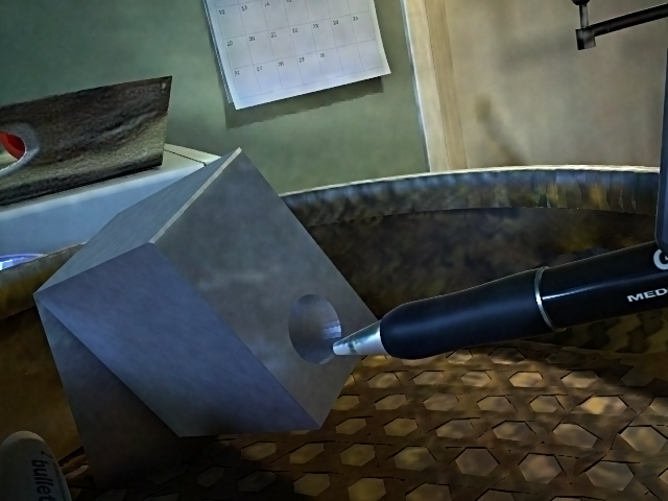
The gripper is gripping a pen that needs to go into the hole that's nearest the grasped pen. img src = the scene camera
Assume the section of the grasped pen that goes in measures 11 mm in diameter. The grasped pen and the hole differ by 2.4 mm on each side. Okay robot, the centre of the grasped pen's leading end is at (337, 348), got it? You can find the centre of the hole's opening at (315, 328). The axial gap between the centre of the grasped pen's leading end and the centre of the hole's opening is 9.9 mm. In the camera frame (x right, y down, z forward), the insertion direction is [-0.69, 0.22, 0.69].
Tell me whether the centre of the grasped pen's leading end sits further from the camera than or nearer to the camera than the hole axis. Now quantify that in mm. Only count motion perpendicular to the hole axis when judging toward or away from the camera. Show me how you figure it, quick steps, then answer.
Leading end at (337, 348), hole at (315, 328)
Gap along the axis ≈ 9.9 mm
Pushed straight in, it lands at (305, 353)
Its miss has a component of 14.0 px nearer to the camera
Scale that way ≈ 3.33 px/mm
Offset = 14.0 / 3.33 = 4.2 mm
=> 4.2 mm nearer

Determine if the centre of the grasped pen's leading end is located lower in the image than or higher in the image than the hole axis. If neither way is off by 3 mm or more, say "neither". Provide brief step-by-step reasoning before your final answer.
Leading end at (337, 348), hole at (315, 328)
Gap along the axis ≈ 9.9 mm
Pushed straight in, it lands at (305, 353)
Its miss has a component of 22.7 px toward the bottom of the picture
Scale that way ≈ 4.53 px/mm
Offset = 22.7 / 4.53 = 5.0 mm
=> lower

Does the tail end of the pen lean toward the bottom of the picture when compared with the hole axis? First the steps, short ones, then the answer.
Leading end at (337, 348)
50 mm back along its center line: (563, 296)
If it were straight, that would be at (554, 311)
The difference has a component of 12.8 px toward the top of the picture
At about 6.24 px/mm, that's 12.8 / 6.24 = 2.1 mm
Its tail end leans asin(2.1 / 50) = 2° that way, so its leading end points toward the bottom of the picture
=> no

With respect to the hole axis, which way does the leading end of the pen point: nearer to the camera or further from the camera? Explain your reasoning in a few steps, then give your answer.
Leading end at (337, 348)
50 mm back along its center line: (563, 296)
If it were straight, that would be at (554, 311)
The difference has a component of 14.8 px further from the camera
At about 2.97 px/mm, that's 14.8 / 2.97 = 5.0 mm
Its tail end leans asin(5.0 / 50) = 6° that way, so its leading end points nearer to the camera
=> nearer

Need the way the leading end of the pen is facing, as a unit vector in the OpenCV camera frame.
[-0.75, 0.26, 0.61]

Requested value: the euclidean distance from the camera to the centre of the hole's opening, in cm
15.5 cm

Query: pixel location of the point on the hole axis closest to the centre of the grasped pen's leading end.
(346, 322)
